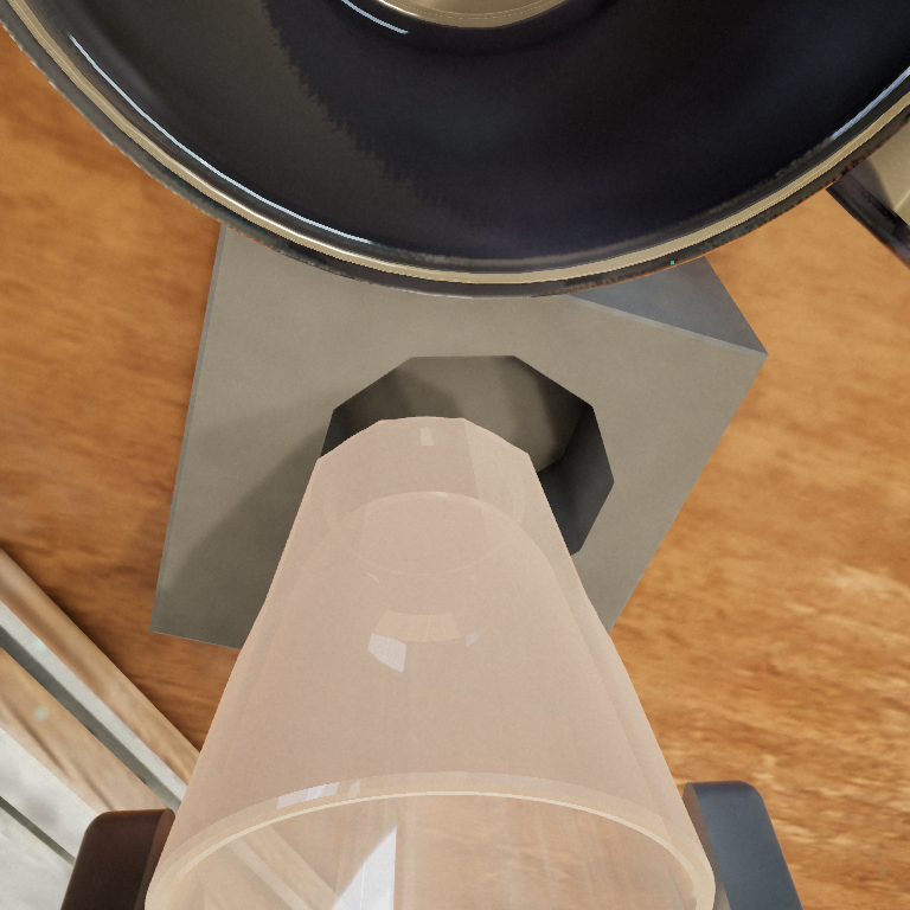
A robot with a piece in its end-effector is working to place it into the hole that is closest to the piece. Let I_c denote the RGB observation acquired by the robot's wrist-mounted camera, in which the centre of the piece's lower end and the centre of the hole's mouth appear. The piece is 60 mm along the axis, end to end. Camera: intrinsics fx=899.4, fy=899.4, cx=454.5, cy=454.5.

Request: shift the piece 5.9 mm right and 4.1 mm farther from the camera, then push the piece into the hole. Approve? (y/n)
No. Swing the piece's rear end 6.0 degrees closer to the camera, pivoting on its leading end. Then make that move, and push it straight in.
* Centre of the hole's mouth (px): (463,484)
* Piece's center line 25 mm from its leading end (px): (427,643)
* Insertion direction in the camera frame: [-0.01, -0.56, 0.83]
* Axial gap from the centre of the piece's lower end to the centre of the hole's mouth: 11.2 mm
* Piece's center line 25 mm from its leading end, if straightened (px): (421,629)
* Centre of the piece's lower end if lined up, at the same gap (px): (465,528)
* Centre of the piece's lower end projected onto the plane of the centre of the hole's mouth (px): (425,463)
